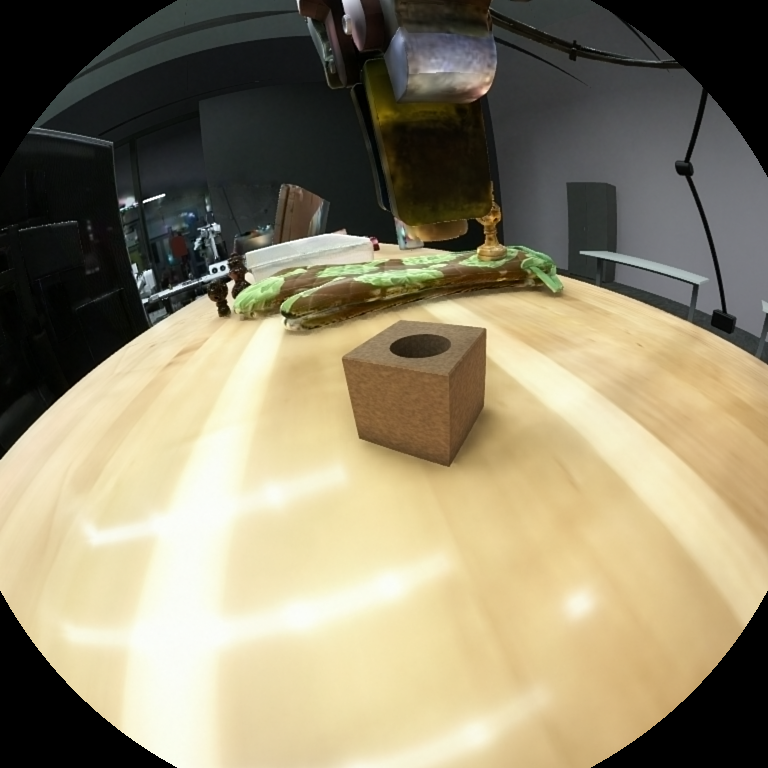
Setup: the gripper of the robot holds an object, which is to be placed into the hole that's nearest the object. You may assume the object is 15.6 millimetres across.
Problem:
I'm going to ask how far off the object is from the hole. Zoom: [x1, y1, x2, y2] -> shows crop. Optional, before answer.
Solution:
[310, 180, 530, 400]
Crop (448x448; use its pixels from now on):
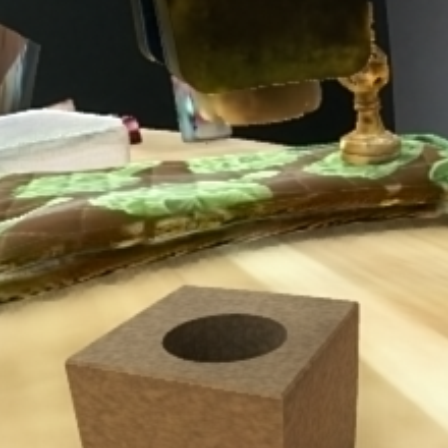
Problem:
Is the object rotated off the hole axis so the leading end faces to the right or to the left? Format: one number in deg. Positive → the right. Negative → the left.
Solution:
3
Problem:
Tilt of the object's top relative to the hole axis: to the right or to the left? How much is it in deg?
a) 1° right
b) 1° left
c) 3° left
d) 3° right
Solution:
c
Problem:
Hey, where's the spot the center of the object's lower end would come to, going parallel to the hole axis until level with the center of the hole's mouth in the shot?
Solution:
[275, 321]
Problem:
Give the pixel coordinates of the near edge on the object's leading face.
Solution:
[266, 129]
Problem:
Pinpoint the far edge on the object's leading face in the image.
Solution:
[256, 99]
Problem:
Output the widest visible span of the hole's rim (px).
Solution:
126 px
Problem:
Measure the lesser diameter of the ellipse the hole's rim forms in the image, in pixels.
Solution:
48 px
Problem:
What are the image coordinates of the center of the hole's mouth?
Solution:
[224, 336]
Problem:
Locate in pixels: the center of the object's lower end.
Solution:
[261, 113]
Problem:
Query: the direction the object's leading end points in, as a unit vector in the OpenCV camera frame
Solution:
[0.20, 0.73, 0.66]
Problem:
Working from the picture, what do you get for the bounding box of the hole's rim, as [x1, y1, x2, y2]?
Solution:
[162, 313, 287, 362]
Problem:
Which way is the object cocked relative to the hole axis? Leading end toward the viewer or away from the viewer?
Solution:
Away
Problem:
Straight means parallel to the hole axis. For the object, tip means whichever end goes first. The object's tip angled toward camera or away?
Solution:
away
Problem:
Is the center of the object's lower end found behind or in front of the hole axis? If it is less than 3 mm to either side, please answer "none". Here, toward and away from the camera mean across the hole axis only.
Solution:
Behind
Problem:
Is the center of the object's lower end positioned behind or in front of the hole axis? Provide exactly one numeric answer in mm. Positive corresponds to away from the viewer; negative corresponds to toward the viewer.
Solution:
4
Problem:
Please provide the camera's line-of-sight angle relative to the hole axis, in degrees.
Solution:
68°
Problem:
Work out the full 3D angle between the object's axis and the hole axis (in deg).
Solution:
13°
